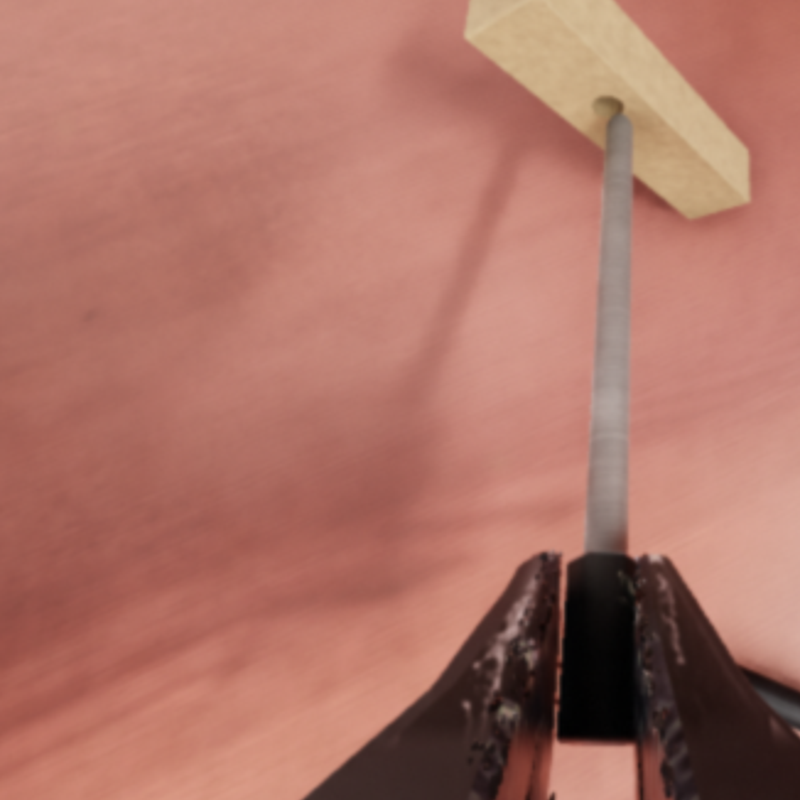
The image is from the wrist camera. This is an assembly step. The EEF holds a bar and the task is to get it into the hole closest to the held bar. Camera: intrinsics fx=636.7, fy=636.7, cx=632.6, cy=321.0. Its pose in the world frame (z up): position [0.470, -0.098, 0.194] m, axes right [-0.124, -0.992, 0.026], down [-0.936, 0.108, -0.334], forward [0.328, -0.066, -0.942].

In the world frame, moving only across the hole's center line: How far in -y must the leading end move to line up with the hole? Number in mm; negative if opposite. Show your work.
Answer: Move right ≈ -3.3 mm, along [-0.16, -0.99, -0.04]
Move away from the camera ≈ -1.4 mm, along [0.01, 0.04, -1.00]
y: -3.3 × -0.99 + -1.4 × 0.04 = 3.2 mm
So: -3.2
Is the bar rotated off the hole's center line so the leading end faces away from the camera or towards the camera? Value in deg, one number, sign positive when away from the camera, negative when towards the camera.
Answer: 17
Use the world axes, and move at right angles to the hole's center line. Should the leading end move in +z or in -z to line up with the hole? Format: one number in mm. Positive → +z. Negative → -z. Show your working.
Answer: Move right ≈ -3.3 mm, along [-0.16, -0.99, -0.04]
Move away from the camera ≈ -1.4 mm, along [0.01, 0.04, -1.00]
z: -3.3 × -0.04 + -1.4 × -1.0 = 1.5 mm
So: 1.5
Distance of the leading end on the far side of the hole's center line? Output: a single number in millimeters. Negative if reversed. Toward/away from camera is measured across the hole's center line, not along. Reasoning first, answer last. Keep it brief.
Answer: Leading end at x=619, y=121, hole at x=607, y=107
Gap along the axis ≈ 3.0 mm
Pushed straight in, it lands at x=620, y=111
Its miss has a component of 3.6 px away from the camera
Scale that way ≈ 2.5 px/mm
Offset = 3.6 / 2.5 = 1.4 mm
So: 1.4
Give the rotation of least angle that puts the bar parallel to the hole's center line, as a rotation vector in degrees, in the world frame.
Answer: [-3, -16, -1]
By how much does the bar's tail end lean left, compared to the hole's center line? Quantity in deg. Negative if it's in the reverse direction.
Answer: -1
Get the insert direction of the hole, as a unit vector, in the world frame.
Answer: [0.99, -0.17, 0.00]
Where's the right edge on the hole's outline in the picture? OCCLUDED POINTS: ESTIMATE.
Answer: x=624, y=108
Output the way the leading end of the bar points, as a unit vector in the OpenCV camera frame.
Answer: [0.01, -0.81, 0.59]
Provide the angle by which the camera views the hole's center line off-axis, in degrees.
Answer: 52°
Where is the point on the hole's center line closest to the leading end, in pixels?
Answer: x=607, y=116
